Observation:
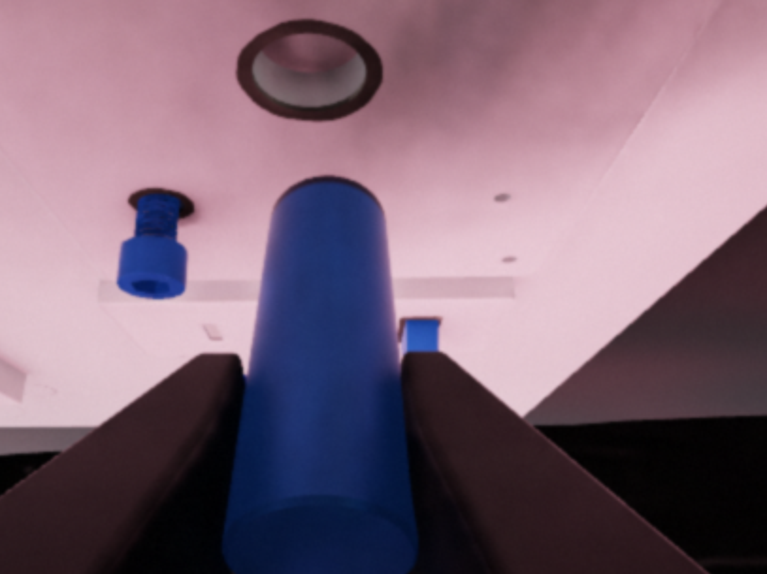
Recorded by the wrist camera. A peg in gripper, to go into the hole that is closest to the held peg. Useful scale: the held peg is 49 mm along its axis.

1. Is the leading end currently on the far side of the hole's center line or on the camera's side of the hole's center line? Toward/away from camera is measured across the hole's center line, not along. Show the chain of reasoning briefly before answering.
Leading end at (328, 224), hole at (309, 75)
Gap along the axis ≈ 24.5 mm
Pushed straight in, it lands at (327, 83)
Its miss has a component of 7.8 px away from the camera
Scale that way ≈ 4.47 px/mm
Offset = 7.8 / 4.47 = 1.7 mm
Final answer: far side
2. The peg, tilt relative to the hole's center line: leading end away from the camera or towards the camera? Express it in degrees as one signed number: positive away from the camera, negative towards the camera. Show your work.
If it were straight, the peg would be seen about 62° from end-on
It's seen about 33° from end-on
Its rear end leans 62 - 33 = 29° towards the camera, so its leading end points away from the camera
Final answer: 29
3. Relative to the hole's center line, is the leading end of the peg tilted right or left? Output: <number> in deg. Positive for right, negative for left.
1
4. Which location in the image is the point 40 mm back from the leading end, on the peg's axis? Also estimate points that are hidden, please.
(323, 463)
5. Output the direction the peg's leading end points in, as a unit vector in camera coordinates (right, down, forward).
[0.00, -0.62, 0.78]
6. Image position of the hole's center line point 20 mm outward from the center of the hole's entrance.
(308, 190)
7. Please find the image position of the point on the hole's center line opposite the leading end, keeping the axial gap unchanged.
(308, 218)
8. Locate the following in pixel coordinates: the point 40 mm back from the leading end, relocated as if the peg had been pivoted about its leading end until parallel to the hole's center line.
(329, 530)
